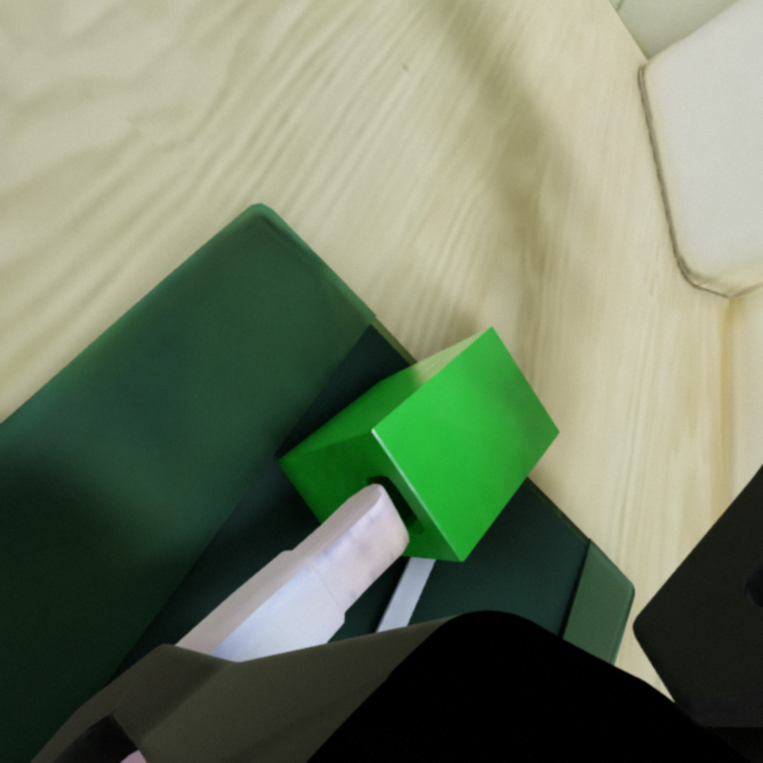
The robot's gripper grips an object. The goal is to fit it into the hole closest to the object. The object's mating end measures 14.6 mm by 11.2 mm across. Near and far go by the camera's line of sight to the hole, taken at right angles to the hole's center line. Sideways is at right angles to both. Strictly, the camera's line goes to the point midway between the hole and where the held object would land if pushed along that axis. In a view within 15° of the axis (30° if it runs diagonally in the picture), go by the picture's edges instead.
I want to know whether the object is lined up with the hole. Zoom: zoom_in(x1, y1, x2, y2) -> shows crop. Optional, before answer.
zoom_in(110, 400, 470, 760)
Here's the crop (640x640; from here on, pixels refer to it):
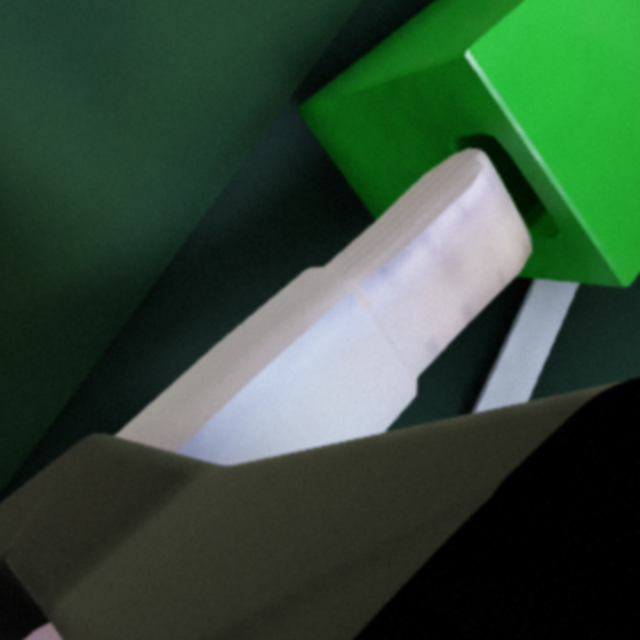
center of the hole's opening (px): (502, 187)
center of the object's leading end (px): (499, 194)
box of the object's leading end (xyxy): [456, 145, 544, 244]
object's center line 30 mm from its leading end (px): (290, 397)
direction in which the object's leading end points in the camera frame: [0.68, -0.49, 0.55]
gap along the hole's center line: 1.9 mm
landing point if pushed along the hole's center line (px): (509, 183)

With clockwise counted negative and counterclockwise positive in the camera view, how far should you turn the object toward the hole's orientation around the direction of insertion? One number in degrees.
+10°

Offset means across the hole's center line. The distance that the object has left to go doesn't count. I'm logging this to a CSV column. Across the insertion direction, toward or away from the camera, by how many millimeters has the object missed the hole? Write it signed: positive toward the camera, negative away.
2.2

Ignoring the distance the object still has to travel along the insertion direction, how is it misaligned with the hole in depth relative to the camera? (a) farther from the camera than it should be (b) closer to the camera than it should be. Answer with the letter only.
b

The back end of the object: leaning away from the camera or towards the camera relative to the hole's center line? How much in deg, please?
away, 1 deg

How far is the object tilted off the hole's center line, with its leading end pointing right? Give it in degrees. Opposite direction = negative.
2

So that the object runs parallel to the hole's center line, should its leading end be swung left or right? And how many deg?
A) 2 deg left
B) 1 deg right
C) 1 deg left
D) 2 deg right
A

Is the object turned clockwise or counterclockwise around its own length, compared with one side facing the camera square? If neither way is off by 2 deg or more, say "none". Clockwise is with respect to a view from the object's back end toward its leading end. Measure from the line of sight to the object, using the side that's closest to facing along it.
clockwise

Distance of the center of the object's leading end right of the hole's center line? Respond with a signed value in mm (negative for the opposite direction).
0.3
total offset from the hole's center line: 2.2 mm
